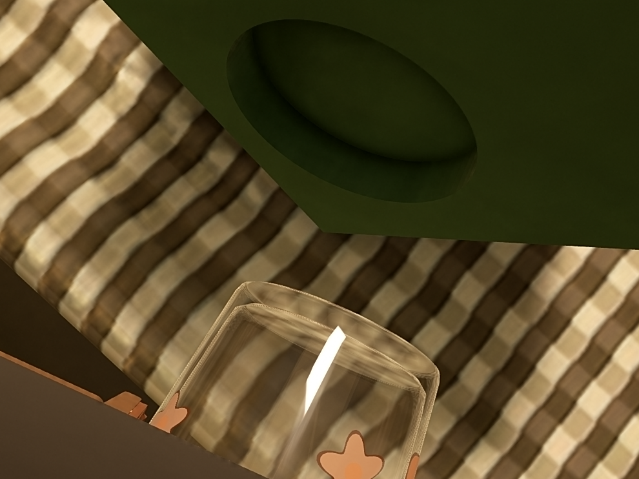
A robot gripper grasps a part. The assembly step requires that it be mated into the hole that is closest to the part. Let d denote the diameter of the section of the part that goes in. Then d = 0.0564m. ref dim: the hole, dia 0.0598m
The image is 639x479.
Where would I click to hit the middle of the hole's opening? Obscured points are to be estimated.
(347, 123)
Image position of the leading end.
(339, 328)
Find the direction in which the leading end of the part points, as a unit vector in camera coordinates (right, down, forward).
[0.41, -0.87, 0.28]
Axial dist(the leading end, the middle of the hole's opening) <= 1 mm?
no
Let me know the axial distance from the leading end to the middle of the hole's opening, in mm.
33.9 mm
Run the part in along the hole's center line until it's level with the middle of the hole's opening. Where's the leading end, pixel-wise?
(390, 216)
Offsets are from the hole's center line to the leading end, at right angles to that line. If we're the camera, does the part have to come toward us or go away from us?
toward us
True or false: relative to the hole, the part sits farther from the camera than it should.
True
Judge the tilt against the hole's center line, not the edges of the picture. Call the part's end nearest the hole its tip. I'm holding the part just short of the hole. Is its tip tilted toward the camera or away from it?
Toward the camera.
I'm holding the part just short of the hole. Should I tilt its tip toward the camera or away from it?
Away from the camera.
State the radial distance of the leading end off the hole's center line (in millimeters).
37.5 mm
